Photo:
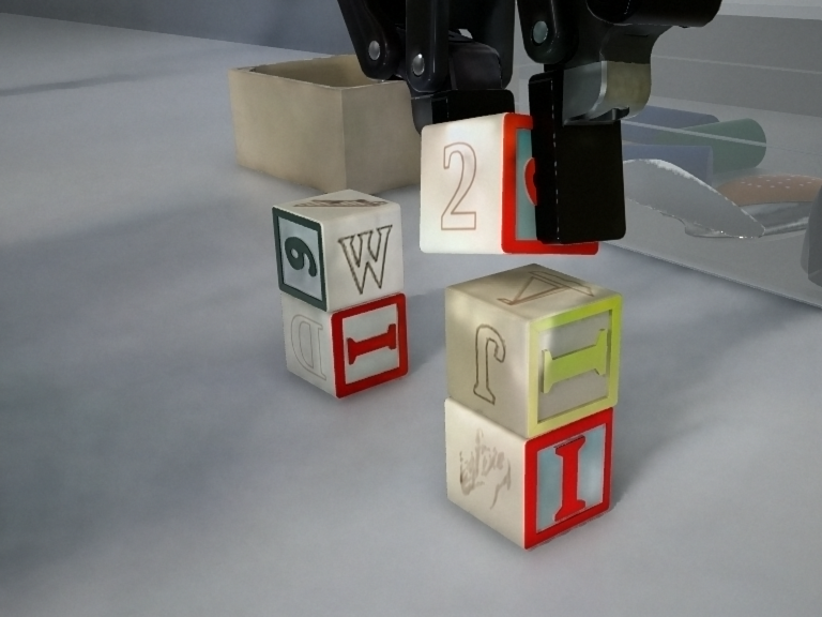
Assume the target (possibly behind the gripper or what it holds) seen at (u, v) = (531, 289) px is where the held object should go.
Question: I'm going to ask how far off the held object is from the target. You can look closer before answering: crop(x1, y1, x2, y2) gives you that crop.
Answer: crop(280, 0, 720, 440)
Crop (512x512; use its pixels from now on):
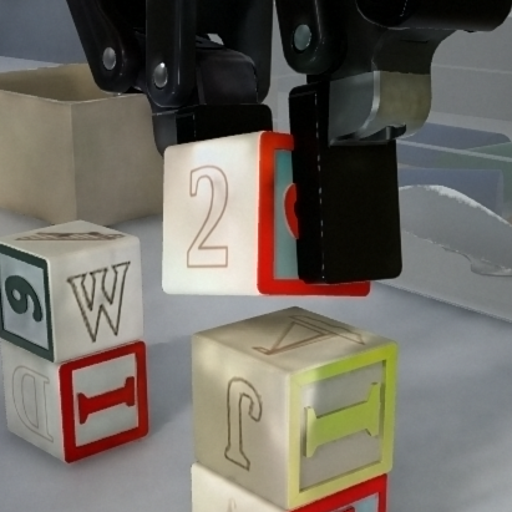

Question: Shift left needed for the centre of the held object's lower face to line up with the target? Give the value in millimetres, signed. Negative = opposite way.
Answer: -5.7

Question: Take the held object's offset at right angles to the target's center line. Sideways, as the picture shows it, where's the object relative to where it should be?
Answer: Too far left

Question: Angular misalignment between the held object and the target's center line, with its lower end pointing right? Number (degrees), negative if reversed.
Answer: -1

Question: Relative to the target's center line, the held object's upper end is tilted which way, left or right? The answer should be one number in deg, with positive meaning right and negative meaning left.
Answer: 1
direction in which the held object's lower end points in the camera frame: [-0.02, 1.00, 0.05]
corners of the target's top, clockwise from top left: (188, 332), (296, 303), (400, 339), (287, 374)
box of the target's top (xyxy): [188, 303, 400, 374]
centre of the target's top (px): (292, 336)
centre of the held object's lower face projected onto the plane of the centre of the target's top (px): (264, 339)
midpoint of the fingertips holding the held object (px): (290, 283)
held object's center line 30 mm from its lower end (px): (267, 145)
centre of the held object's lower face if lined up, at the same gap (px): (293, 292)

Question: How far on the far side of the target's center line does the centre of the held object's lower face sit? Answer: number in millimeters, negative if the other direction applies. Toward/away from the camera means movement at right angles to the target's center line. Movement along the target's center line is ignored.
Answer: -2.0

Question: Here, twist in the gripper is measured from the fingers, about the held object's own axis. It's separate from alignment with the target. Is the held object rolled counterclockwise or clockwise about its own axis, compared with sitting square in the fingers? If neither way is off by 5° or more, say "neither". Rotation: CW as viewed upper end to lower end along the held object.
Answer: neither

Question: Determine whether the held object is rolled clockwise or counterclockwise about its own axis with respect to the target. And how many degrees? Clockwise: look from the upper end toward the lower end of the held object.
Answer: counterclockwise, 1°
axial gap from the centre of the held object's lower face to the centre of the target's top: 9.4 mm
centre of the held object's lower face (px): (264, 295)

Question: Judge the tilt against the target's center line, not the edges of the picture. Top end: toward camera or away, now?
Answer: away

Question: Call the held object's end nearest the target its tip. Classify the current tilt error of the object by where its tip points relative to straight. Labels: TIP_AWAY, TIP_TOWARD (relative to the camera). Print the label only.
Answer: TIP_TOWARD
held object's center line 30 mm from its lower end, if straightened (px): (264, 146)
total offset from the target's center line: 6.1 mm
